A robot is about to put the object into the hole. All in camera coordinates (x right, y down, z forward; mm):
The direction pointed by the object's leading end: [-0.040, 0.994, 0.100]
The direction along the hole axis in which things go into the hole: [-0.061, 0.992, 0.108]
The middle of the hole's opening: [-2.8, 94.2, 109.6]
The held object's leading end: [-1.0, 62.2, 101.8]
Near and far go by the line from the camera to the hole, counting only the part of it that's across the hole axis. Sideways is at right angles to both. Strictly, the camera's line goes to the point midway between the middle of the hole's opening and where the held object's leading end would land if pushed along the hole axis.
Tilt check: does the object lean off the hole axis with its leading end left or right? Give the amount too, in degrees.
Right, 1.2 deg

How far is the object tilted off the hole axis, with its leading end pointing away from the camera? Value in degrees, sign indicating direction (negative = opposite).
-0.4

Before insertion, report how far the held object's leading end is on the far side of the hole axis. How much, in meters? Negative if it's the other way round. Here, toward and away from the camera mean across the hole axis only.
-0.004
